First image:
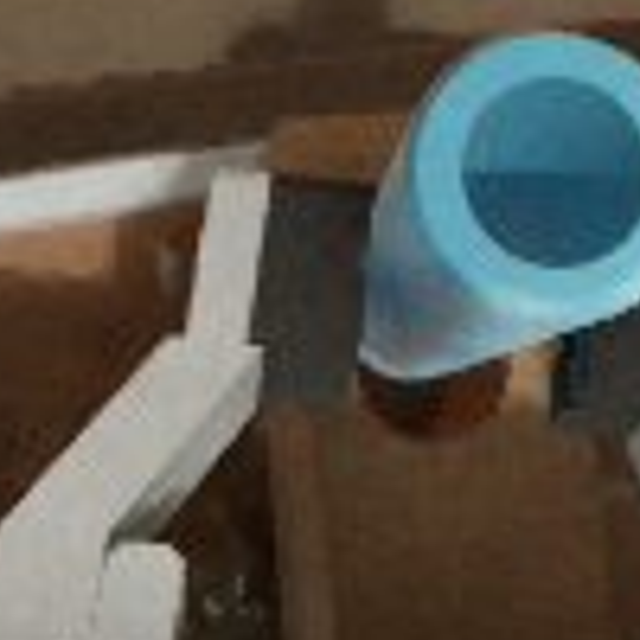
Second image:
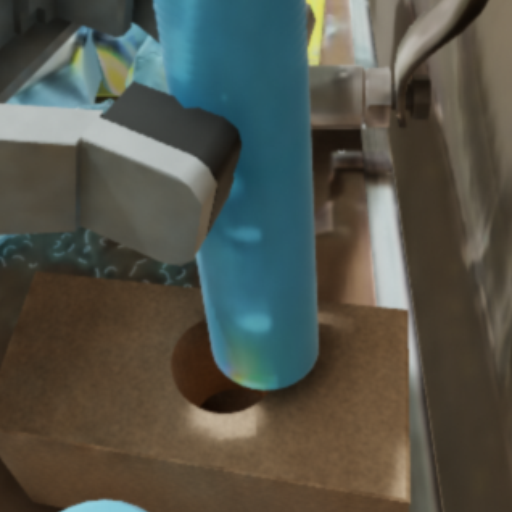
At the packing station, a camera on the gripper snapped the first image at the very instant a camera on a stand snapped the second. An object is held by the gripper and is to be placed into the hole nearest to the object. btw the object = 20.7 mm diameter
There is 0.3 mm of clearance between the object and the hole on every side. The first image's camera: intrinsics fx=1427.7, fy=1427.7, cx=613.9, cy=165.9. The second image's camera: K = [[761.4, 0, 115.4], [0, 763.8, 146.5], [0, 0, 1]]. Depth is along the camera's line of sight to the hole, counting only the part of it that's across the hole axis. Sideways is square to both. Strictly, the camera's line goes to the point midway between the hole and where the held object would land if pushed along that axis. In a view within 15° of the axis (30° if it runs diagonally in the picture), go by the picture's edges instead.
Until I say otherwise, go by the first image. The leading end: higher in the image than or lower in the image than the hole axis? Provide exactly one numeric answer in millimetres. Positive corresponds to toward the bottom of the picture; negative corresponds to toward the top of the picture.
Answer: -8.6
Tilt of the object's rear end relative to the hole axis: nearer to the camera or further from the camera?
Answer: nearer
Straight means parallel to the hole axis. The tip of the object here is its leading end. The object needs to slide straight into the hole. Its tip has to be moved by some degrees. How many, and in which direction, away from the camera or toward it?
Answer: 8 degrees, toward the camera.
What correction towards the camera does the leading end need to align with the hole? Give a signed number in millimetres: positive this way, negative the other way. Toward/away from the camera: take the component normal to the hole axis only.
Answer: 0.0
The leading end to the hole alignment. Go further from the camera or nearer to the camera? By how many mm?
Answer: 0.0 mm
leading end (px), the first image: (414, 301)
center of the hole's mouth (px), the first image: (434, 362)
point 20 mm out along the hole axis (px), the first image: (475, 347)
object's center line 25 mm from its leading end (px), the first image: (436, 281)
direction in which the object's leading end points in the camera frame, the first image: [-0.23, 0.18, 0.96]
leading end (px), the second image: (264, 346)
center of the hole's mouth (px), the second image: (223, 362)
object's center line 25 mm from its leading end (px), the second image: (255, 258)
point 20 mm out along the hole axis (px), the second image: (213, 309)
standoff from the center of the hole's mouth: 3.8 mm
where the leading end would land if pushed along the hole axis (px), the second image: (265, 355)
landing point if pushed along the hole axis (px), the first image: (408, 304)
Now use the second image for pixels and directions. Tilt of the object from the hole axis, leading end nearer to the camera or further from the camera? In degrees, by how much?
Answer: nearer, 8°
